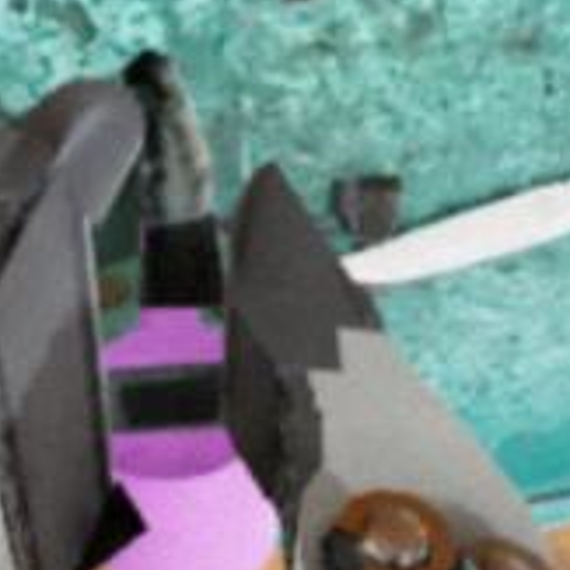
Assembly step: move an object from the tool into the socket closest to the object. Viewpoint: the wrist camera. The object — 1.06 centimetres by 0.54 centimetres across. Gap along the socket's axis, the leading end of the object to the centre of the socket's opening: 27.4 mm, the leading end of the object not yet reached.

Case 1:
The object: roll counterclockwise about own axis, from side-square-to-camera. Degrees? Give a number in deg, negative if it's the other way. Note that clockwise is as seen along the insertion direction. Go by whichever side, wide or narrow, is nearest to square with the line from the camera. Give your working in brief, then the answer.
Across its leading end, its midline runs from (138, 297) to (225, 292)
Square to the camera, that would run from (139, 300) to (225, 289)
So it's rolled about 4° clockwise
Answer: -4
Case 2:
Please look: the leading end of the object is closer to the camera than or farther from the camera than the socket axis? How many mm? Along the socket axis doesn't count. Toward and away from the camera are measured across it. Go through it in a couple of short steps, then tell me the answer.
Leading end at (182, 295), socket at (171, 397)
Gap along the axis ≈ 27.4 mm
Pushed straight in, it lands at (194, 438)
Its miss has a component of 43.3 px closer to the camera
Scale that way ≈ 5.48 px/mm
Offset = 43.3 / 5.48 = 7.9 mm
Answer: closer, 7.9 mm
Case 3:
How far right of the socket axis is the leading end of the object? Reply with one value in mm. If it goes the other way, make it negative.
2.6
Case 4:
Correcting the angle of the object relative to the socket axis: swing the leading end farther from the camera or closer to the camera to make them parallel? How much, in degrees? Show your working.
Leading end at (182, 295)
30 mm back along its center line: (161, 128)
If it were straight, that would be at (164, 87)
The difference has a component of 35.3 px closer to the camera
At about 5.49 px/mm, that's 35.3 / 5.49 = 6.4 mm
Its back end leans asin(6.4 / 30) = 12° that way, so its leading end points farther from the camera
Answer: closer, 12°
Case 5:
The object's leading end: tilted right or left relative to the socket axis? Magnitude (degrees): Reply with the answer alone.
right, 1°
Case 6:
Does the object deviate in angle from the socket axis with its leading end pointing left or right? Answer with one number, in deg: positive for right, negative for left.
1
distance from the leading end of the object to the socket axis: 8.3 mm
